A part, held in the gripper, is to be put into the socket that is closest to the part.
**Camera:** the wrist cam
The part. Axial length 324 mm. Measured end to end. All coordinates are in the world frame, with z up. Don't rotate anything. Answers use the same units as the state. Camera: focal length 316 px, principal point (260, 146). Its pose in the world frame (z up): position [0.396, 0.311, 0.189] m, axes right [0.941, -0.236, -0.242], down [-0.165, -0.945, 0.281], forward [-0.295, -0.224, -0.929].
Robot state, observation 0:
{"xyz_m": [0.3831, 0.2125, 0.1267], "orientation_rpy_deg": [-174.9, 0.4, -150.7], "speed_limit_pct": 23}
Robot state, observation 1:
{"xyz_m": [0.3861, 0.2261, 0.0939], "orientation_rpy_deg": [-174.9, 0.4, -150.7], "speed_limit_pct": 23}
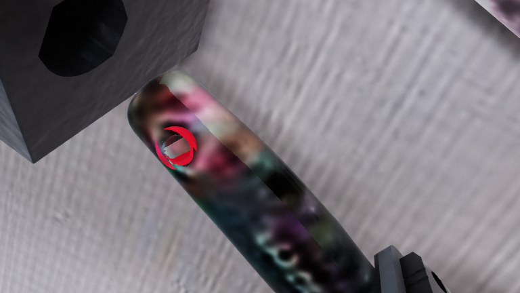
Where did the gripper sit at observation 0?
[0.3831, 0.2125, 0.1267]
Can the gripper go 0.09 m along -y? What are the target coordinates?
[0.3861, 0.1361, 0.0939]
